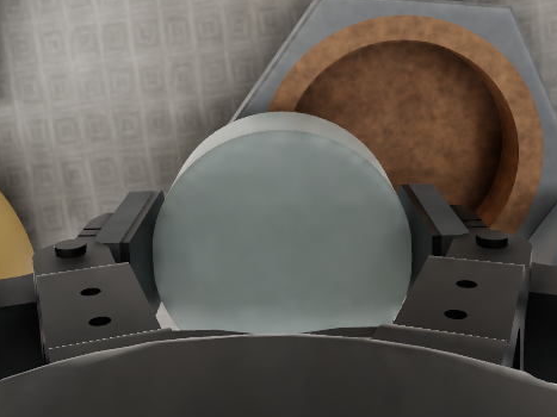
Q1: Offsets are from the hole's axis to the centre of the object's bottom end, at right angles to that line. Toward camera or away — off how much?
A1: 6.5 mm away from the camera.

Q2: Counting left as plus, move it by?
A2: -29.8 mm
